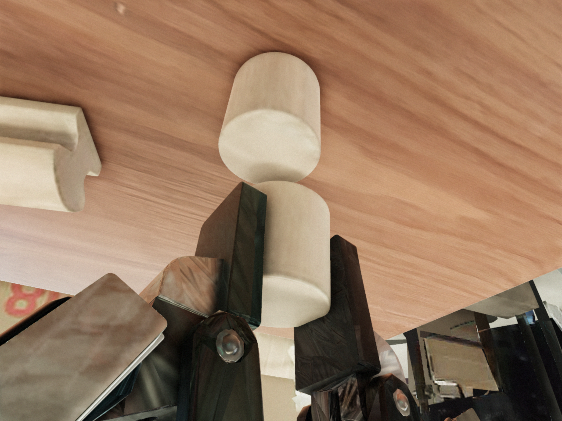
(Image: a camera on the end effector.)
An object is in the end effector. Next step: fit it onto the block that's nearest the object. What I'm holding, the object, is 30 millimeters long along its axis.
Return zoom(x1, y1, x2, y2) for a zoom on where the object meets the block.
zoom(140, 80, 430, 370)
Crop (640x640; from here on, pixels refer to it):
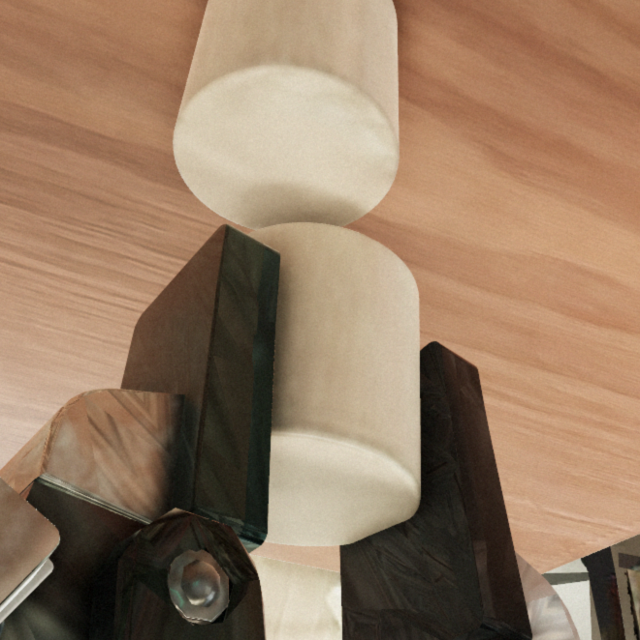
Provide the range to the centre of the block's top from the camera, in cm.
9.9 cm
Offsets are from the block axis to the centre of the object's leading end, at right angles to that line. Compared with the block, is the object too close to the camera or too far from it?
Too far
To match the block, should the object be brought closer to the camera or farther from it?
Closer
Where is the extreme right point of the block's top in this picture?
(398, 172)
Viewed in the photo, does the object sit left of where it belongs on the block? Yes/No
No
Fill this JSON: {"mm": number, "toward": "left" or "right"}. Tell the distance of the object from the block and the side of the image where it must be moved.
{"mm": 5.0, "toward": "left"}
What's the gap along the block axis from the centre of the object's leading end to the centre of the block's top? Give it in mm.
8.3 mm
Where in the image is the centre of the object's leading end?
(313, 294)
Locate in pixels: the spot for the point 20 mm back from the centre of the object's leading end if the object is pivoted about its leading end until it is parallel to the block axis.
(305, 425)
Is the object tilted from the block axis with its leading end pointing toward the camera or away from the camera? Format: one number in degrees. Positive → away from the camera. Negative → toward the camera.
3
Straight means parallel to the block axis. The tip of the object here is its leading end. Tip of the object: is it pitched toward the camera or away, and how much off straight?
Away, 3°
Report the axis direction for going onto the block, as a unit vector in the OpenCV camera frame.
[0.05, -0.79, 0.61]
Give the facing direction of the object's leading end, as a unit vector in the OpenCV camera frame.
[0.08, -0.75, 0.65]
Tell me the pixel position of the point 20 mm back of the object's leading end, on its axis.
(299, 420)
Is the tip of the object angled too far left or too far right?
Too far right
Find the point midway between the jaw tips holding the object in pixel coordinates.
(310, 338)
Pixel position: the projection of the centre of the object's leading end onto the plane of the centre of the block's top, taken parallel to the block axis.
(315, 249)
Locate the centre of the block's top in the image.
(285, 162)
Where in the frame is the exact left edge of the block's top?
(171, 153)
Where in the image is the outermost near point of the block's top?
(290, 67)
